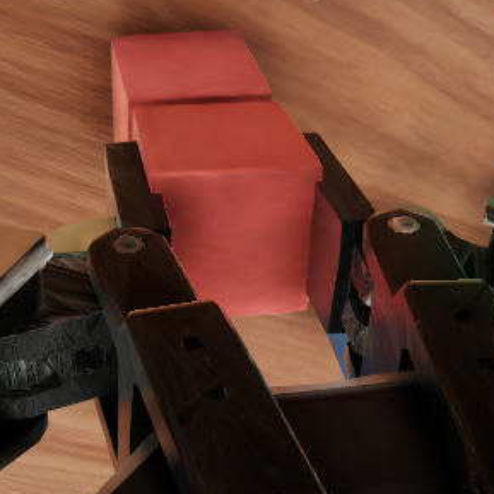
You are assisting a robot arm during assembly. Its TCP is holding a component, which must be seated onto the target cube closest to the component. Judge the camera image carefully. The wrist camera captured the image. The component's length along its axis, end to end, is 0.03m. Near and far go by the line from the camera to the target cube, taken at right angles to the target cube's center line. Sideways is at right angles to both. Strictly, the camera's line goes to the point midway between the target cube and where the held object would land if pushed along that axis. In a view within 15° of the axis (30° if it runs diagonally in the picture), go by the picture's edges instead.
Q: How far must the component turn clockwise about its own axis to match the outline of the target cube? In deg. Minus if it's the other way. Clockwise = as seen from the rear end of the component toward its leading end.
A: -1
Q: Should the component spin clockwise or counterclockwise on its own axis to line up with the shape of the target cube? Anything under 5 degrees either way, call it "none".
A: none
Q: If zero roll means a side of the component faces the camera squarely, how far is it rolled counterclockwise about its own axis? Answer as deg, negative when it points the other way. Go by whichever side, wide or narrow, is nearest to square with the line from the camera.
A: -23
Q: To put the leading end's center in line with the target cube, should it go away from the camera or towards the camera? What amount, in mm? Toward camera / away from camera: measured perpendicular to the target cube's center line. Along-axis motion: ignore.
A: 0.5 mm towards
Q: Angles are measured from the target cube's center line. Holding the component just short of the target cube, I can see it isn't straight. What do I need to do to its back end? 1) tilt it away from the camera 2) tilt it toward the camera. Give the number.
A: 1
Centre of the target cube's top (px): (199, 161)
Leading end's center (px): (204, 170)
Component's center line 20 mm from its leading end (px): (223, 217)
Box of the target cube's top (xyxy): [127, 91, 273, 226]
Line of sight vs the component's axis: 27 degrees
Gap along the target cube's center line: 2.9 mm
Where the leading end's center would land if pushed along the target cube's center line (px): (201, 162)
